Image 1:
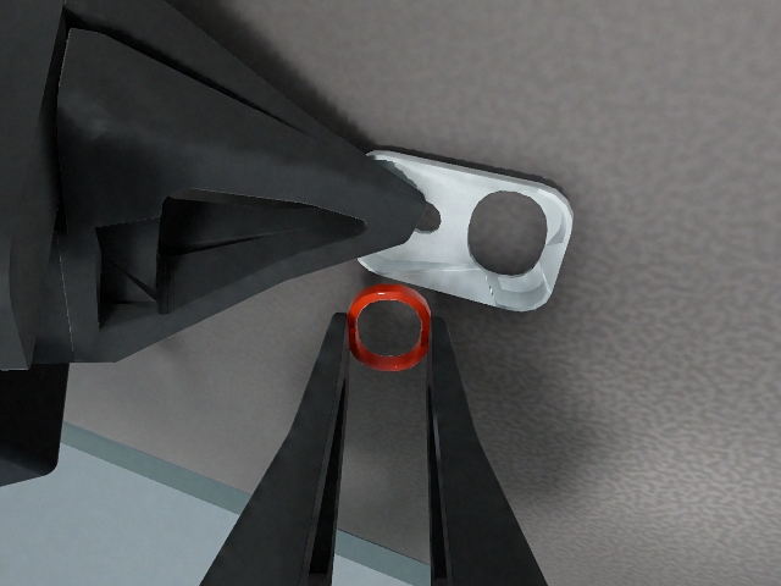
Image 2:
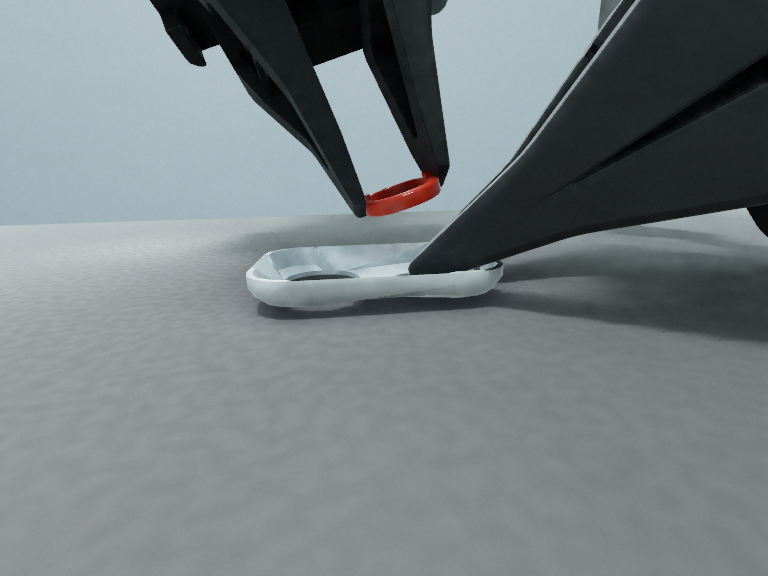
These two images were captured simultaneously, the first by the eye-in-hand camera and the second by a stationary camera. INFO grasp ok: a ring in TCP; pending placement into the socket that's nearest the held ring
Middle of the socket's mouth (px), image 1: (450, 236)
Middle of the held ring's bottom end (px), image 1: (389, 324)
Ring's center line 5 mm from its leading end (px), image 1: (388, 338)
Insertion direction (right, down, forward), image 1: [0.35, -0.63, 0.70]
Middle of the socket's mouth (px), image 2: (374, 259)
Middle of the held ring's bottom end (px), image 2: (402, 202)
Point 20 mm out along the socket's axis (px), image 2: (371, 168)
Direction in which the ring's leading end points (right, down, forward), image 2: [0.33, 0.88, 0.34]
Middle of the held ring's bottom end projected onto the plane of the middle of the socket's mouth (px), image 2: (402, 241)
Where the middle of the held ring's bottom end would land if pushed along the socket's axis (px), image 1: (403, 297)
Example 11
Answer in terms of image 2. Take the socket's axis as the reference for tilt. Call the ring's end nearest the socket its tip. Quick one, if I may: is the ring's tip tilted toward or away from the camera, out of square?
Away
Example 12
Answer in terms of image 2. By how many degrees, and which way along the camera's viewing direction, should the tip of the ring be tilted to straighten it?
5° toward the camera
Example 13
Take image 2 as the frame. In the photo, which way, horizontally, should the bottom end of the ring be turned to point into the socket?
Left
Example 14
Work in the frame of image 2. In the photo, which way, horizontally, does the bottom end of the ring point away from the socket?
Right
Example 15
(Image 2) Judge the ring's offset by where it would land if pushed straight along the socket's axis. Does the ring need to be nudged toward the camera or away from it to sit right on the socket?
Toward it
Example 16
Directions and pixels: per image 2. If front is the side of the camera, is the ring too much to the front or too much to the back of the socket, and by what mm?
Too much to the back, 25.3 mm.
